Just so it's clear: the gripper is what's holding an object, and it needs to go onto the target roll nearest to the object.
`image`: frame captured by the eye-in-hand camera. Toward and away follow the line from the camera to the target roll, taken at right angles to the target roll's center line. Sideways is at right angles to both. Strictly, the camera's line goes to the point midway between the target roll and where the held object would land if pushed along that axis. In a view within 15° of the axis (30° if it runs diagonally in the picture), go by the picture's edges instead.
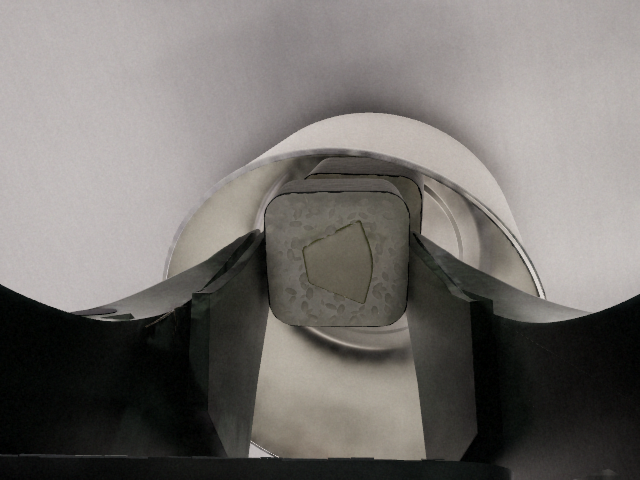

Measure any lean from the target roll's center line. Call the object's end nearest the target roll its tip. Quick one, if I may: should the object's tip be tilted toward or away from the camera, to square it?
Toward

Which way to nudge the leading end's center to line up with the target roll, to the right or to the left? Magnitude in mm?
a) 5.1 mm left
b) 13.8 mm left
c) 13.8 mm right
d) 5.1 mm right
d

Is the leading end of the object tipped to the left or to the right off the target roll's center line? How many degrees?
left, 7 deg

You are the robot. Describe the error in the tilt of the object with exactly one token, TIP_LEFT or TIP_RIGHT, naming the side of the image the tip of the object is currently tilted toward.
TIP_LEFT

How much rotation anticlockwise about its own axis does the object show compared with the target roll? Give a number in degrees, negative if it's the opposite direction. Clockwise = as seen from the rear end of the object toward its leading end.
1

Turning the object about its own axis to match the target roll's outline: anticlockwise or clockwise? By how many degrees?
clockwise, 1 deg

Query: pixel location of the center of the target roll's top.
(357, 234)

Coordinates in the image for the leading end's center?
(338, 239)

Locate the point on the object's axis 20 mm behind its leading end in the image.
(337, 259)

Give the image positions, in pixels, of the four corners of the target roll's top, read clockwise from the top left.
(295, 172), (423, 176), (416, 293), (301, 283)

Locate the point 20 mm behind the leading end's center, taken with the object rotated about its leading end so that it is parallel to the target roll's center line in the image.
(324, 265)

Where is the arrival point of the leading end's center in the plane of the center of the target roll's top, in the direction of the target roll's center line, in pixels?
(341, 232)

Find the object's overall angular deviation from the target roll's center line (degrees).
12 deg
